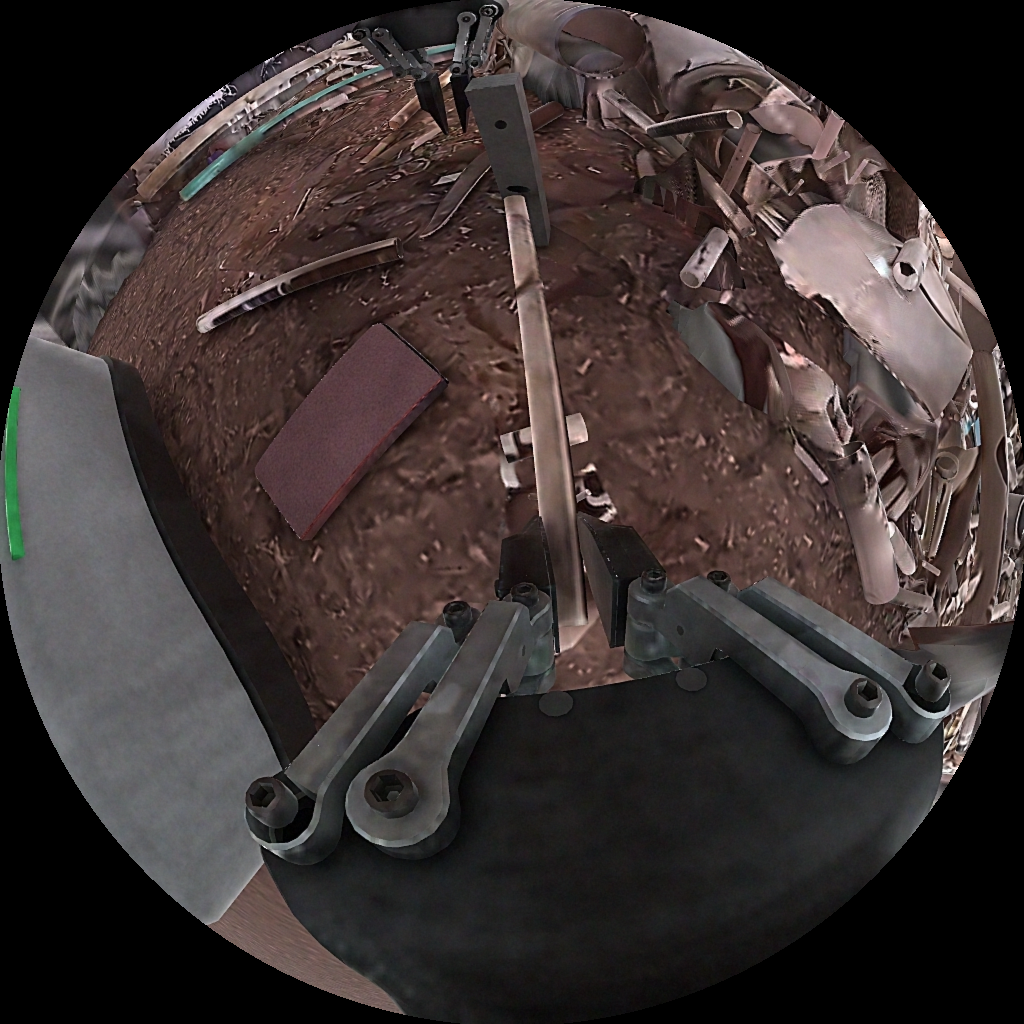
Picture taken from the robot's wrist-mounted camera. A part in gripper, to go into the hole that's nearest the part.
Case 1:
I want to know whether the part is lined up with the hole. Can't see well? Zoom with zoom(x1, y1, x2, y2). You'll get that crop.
zoom(480, 170, 580, 270)
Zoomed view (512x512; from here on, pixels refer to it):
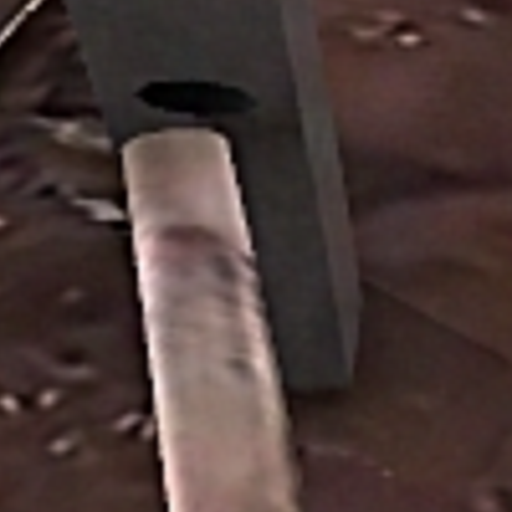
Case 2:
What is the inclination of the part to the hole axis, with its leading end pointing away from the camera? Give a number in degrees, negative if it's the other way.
16
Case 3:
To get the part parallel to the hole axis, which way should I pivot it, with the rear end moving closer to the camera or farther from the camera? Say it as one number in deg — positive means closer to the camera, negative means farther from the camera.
-16
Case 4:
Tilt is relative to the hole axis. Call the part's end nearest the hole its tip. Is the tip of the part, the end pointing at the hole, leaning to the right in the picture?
No
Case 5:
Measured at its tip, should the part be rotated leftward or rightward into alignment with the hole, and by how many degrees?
Rightward, 9°
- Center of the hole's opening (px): [196, 98]
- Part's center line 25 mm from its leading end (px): [188, 220]
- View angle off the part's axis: 27°
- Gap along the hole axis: 11 mm
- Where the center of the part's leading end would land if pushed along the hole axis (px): [183, 96]
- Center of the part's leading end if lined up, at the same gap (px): [186, 143]
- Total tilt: 18°
